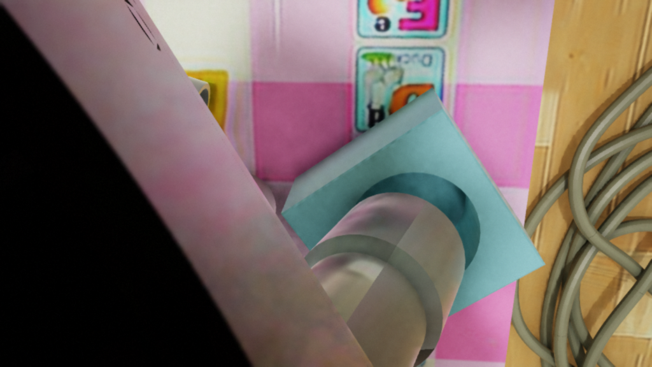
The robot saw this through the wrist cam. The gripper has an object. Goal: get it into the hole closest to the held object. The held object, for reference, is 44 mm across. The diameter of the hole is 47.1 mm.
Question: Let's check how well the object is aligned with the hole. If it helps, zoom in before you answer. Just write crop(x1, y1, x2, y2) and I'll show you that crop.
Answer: crop(240, 77, 530, 367)
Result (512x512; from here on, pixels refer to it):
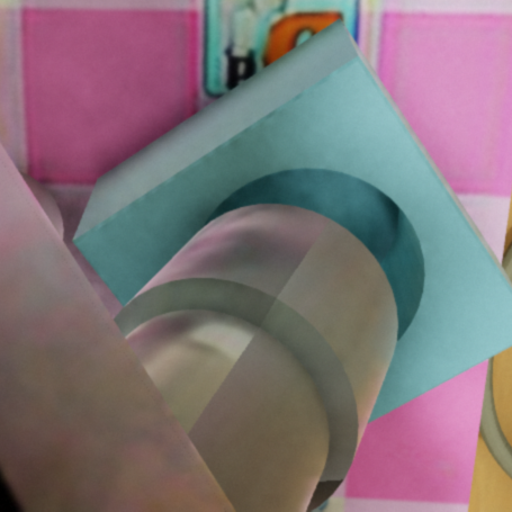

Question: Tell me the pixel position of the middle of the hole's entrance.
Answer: (305, 278)

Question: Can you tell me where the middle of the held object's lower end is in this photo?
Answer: (280, 313)

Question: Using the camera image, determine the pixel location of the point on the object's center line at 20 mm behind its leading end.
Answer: (250, 360)

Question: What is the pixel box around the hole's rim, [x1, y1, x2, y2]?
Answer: [190, 168, 424, 380]

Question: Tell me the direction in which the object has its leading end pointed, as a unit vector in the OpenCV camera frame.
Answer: [0.38, -0.30, 0.88]

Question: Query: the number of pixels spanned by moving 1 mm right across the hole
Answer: 5.0

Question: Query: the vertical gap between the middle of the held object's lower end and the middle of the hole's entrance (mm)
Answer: 14.0

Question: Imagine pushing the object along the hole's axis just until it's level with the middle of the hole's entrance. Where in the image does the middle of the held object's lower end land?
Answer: (278, 282)

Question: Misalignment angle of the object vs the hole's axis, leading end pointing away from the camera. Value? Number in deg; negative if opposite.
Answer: +3

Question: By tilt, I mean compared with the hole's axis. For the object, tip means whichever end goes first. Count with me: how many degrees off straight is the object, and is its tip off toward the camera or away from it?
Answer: 3 degrees, away from the camera.

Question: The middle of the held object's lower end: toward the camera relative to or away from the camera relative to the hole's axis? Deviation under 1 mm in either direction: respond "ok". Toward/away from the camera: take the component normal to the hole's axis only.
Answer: ok

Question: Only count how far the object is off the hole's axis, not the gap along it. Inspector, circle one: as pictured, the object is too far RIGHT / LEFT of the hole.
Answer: Left

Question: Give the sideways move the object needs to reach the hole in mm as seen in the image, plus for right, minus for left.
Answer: +5.6 mm

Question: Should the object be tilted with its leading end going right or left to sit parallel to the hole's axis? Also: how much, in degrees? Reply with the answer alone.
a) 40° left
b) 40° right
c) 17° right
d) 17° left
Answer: d

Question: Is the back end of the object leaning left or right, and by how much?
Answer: Left, 17°
